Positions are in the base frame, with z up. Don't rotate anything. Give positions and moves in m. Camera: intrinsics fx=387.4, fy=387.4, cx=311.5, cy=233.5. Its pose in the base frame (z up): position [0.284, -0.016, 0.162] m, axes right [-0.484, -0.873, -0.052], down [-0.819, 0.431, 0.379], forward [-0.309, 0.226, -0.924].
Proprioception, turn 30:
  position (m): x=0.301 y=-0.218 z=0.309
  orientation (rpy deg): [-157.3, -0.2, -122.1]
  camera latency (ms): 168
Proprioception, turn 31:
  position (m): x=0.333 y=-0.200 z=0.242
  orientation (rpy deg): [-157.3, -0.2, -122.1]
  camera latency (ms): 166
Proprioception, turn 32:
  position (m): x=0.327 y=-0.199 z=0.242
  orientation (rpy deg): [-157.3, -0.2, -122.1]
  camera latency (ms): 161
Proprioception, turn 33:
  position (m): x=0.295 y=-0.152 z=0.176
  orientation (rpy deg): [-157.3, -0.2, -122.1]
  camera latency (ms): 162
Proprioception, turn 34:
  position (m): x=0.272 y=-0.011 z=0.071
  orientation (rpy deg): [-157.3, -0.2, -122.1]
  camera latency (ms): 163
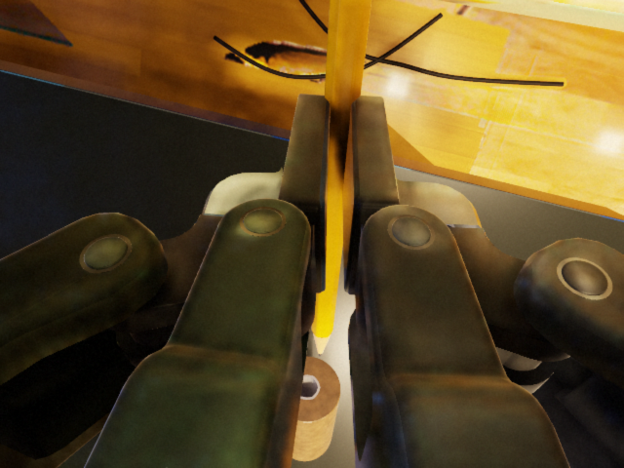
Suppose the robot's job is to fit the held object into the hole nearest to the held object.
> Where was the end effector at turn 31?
x=0.333 y=-0.200 z=0.242
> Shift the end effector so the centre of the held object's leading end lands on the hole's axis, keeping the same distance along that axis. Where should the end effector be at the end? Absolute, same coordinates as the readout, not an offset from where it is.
x=0.272 y=-0.006 z=0.079
